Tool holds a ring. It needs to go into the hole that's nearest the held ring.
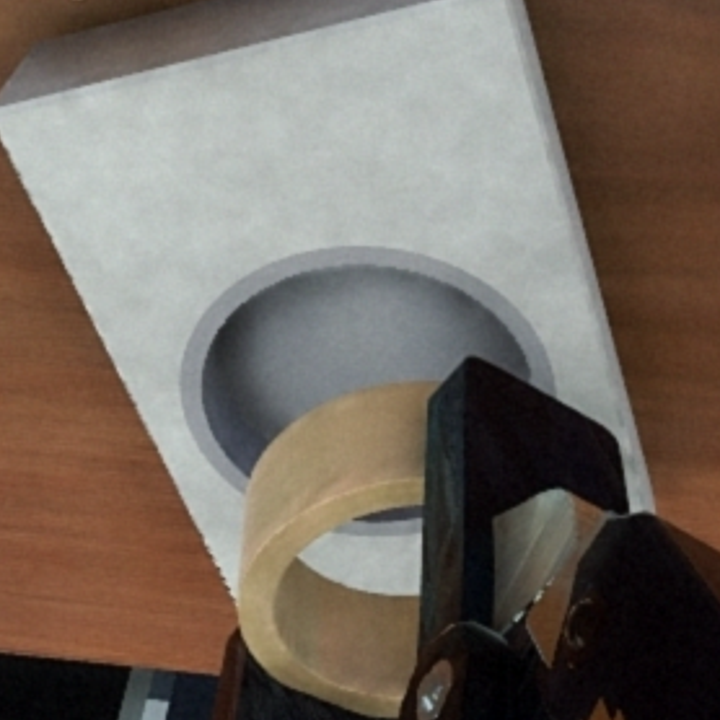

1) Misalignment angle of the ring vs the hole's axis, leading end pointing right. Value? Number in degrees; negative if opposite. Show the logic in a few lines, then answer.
Leading end at (413, 503)
10 mm back along its center line: (418, 570)
If it were straight, that would be at (409, 567)
The difference has a component of 9.4 px right
At about 8.75 px/mm, that's 9.4 / 8.75 = 1.1 mm
Its back end leans asin(1.1 / 10) = 6° that way, so its leading end points left
Final answer: -6
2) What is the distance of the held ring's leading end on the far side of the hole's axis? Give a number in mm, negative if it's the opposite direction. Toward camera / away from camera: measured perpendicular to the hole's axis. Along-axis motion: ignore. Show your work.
Leading end at (413, 503), hole at (367, 401)
Gap along the axis ≈ 18.6 mm
Pushed straight in, it lands at (420, 400)
Its miss has a component of 6.3 px to the near side
Scale that way ≈ 5.74 px/mm
Offset = 6.3 / 5.74 = 1.1 mm
Final answer: -1.1
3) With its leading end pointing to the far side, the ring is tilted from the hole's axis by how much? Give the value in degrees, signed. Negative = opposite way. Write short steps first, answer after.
Leading end at (413, 503)
10 mm back along its center line: (418, 570)
If it were straight, that would be at (409, 567)
The difference has a component of 2.1 px to the far side
At about 6.17 px/mm, that's 2.1 / 6.17 = 0.3 mm
Its back end leans asin(0.3 / 10) = 2° that way, so its leading end points to the near side
Final answer: -2
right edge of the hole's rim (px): (533, 416)
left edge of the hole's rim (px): (200, 387)
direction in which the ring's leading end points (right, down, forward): [-0.07, -0.52, 0.85]
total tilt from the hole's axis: 6°
